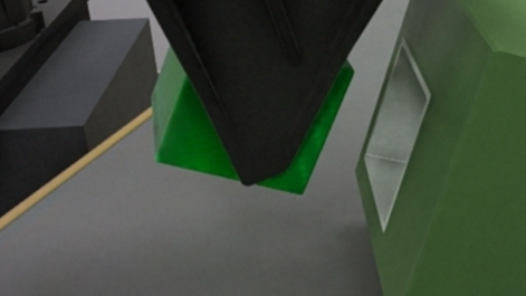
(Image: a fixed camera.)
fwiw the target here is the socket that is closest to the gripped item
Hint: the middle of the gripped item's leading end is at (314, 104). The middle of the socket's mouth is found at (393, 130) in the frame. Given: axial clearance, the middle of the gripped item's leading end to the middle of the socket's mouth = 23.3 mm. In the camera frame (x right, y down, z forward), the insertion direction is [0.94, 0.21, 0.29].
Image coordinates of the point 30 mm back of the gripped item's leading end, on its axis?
(209, 75)
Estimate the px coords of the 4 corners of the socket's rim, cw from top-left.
(402, 44), (427, 98), (384, 224), (366, 155)
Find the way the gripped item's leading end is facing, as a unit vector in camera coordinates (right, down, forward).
[0.87, 0.26, 0.43]
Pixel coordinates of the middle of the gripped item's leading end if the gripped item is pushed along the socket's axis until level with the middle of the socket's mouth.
(393, 121)
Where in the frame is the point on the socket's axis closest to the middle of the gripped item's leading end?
(314, 113)
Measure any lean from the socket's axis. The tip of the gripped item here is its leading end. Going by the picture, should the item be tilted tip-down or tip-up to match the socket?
tip-up
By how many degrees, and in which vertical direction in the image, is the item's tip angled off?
3° down
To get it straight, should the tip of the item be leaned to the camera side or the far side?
Lean it 9° to the camera side.
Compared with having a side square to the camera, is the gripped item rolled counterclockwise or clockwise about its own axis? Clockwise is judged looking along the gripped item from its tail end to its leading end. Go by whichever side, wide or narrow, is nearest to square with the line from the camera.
clockwise
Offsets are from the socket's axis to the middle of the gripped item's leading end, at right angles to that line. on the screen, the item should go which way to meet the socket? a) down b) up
a
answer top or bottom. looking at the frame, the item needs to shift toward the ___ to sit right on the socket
bottom
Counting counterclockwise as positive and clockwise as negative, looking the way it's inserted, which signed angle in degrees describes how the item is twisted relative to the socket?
2°
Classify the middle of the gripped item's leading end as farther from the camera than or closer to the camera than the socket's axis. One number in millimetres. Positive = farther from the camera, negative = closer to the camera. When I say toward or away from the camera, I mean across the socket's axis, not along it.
2.6
